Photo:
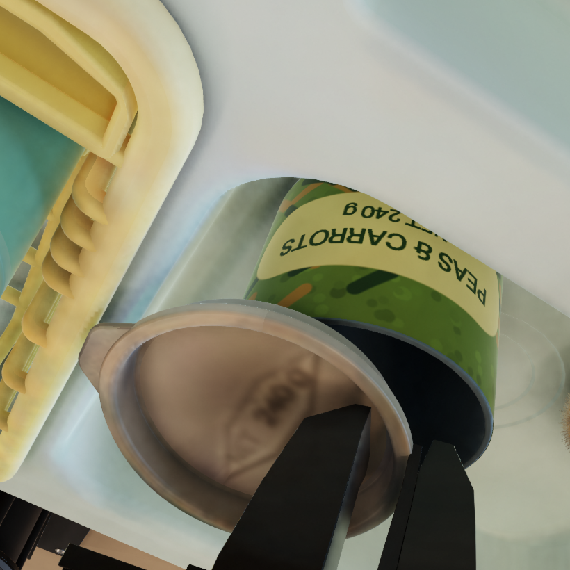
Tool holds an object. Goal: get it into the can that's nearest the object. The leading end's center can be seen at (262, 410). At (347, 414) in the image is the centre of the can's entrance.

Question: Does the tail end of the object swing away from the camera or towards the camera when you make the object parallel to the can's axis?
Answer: away

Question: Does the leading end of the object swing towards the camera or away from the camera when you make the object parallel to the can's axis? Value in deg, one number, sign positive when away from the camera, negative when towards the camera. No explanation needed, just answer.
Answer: -12

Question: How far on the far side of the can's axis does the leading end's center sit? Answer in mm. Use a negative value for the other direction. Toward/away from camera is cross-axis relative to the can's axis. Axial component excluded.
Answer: -5.4

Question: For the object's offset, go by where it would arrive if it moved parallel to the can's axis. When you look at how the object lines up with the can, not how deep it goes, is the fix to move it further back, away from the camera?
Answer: Yes

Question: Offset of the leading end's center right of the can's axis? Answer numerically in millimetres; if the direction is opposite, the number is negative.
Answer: -18.1

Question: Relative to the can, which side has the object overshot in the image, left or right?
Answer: Left

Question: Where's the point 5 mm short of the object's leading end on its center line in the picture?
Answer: (255, 427)

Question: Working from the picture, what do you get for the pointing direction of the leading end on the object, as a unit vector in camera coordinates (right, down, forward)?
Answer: [0.23, -0.59, 0.78]

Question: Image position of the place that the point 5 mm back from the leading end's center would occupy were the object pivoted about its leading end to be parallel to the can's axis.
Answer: (256, 430)

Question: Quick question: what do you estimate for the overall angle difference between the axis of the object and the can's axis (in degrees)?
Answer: 12°
